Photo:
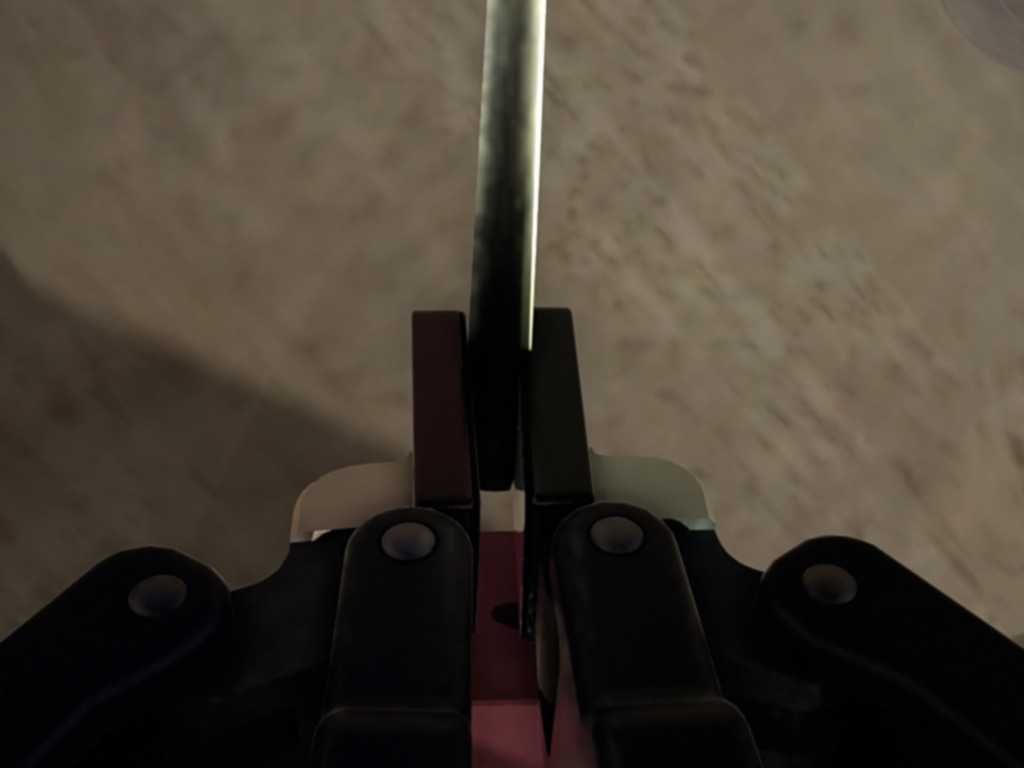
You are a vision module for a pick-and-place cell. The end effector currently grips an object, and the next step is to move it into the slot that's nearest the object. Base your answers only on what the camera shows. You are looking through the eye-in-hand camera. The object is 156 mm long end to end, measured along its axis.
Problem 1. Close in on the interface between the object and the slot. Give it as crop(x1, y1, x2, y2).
crop(260, 310, 710, 760)
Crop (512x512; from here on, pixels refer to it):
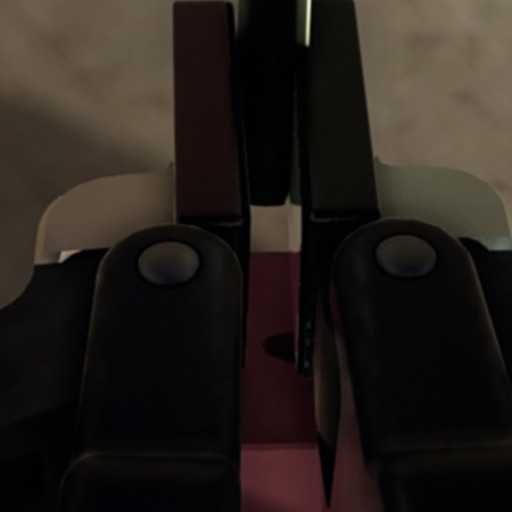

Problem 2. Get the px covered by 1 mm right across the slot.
8.7

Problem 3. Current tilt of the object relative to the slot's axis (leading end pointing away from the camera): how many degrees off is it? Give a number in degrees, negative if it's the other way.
+6

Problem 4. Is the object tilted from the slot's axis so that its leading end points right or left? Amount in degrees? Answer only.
0°

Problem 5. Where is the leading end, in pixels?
(264, 203)

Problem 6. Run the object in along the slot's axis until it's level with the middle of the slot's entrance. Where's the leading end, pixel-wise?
(259, 332)

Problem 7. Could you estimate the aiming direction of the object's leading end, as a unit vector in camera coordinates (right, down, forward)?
[-0.05, 0.82, 0.57]

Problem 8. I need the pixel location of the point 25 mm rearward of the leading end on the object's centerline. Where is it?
(274, 9)

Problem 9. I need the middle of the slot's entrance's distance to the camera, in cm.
15.1 cm

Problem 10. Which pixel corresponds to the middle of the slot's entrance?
(313, 348)

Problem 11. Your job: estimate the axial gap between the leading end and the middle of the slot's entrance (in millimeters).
18 mm

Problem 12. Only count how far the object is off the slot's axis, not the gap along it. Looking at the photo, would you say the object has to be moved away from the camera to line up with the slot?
No
